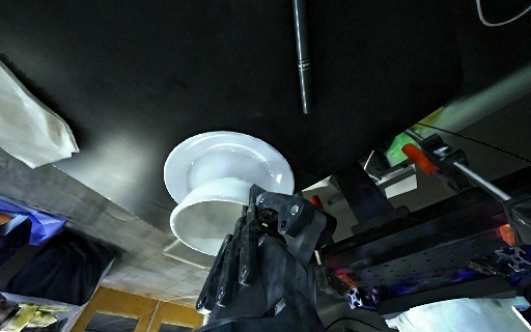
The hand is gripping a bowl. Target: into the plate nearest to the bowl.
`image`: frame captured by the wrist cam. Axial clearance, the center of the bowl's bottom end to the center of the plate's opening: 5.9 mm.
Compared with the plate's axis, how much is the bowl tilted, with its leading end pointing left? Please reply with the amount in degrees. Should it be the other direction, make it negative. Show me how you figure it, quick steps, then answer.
Leading end at [235, 194]
50 mm back along its center line: [228, 224]
If it were straight, that would be at [230, 224]
The difference has a component of 1.4 px left
At about 0.8 px/mm, that's 1.4 / 0.8 = 1.7 mm
Its tail end leans asin(1.7 / 50) = 2° that way, so its leading end points right
Final answer: -2
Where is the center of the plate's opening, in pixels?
[231, 189]
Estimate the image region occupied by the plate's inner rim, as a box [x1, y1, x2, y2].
[167, 137, 290, 224]
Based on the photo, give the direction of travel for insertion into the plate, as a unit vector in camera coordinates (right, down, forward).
[-0.02, -0.61, 0.79]
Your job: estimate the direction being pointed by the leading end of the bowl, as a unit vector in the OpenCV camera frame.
[0.02, -0.62, 0.79]
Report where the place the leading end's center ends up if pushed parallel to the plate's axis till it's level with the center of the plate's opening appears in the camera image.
[235, 191]
